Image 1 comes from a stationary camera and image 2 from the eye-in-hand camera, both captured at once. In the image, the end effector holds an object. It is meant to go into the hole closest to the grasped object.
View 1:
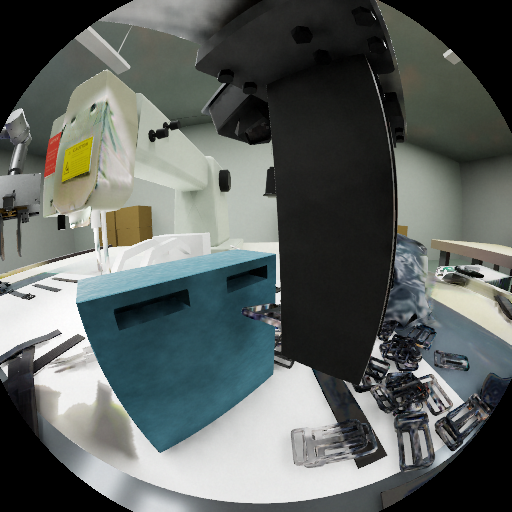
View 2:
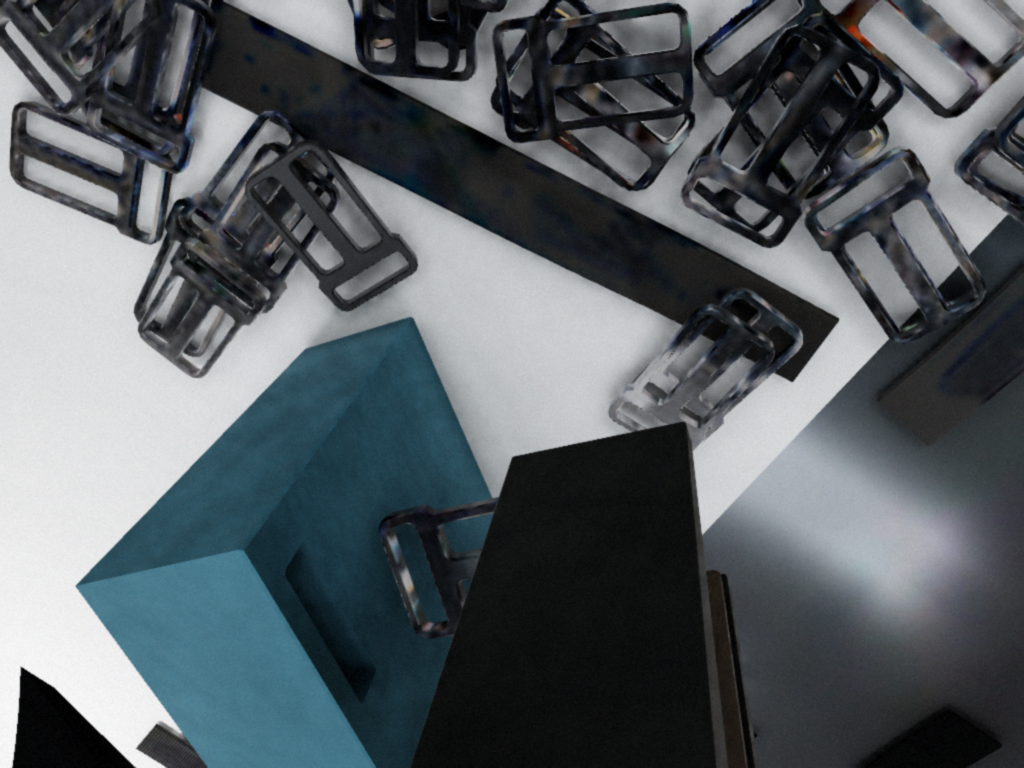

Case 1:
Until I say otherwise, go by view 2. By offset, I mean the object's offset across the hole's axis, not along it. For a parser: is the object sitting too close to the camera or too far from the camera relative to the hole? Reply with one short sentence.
It is too far from the camera.
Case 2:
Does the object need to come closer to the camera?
Yes.
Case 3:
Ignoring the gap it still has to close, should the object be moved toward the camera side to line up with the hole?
Yes
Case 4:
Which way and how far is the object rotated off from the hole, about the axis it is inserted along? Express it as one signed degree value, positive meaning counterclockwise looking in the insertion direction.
-13.9°
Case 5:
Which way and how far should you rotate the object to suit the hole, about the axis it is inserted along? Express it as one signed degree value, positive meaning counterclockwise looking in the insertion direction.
+13.9°
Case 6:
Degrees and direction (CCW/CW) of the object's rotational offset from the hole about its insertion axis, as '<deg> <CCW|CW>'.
13.9 CW
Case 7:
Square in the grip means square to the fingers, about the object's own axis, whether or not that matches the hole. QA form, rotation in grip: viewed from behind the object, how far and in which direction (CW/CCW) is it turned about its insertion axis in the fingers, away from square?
15.1° CW
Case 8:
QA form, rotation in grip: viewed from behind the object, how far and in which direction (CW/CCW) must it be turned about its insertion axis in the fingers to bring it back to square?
15.1° CCW
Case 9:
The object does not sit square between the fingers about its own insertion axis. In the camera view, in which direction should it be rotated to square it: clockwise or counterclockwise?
Counterclockwise
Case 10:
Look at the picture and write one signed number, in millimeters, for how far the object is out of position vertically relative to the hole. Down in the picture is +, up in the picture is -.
-5.0 mm
